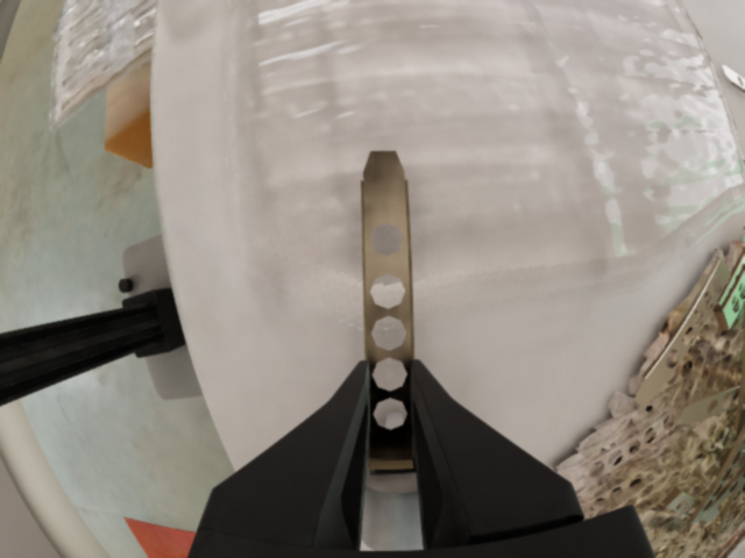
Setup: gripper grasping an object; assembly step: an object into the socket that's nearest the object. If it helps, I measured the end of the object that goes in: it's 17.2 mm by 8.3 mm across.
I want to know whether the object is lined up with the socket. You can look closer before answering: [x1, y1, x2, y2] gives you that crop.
[270, 298, 530, 558]
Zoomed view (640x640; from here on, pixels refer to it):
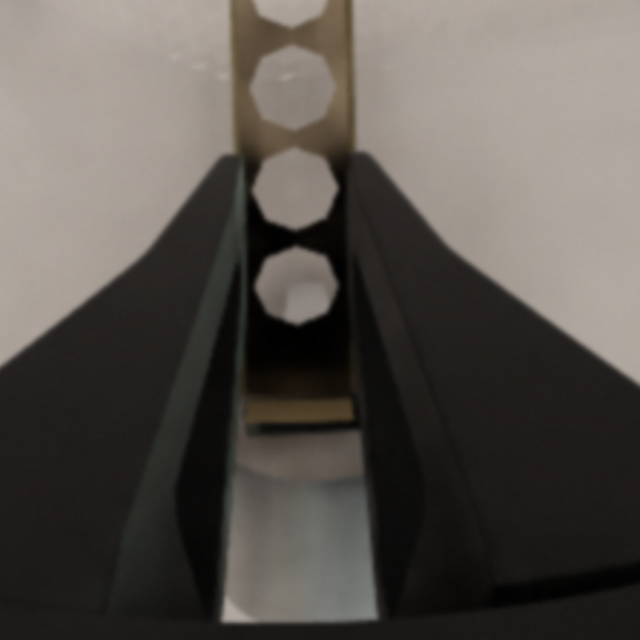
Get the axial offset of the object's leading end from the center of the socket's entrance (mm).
3.1
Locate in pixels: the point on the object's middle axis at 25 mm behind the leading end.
(297, 257)
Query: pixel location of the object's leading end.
(299, 409)
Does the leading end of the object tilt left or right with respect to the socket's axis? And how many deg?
0.9° left
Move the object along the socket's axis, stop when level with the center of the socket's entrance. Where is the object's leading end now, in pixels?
(299, 425)
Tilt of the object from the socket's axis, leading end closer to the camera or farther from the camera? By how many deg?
7.1° closer
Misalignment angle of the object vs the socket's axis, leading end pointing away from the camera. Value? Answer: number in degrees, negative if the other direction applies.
-7.1
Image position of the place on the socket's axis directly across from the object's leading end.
(317, 393)
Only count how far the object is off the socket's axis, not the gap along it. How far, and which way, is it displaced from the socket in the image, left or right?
2.9 mm left
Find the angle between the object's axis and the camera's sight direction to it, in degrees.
61.8
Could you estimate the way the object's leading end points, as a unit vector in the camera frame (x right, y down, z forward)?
[0.03, 1.00, -0.07]
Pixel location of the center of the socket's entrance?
(318, 409)
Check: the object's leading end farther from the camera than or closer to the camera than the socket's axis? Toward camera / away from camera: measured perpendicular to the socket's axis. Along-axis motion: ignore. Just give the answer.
closer
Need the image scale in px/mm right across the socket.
6.5
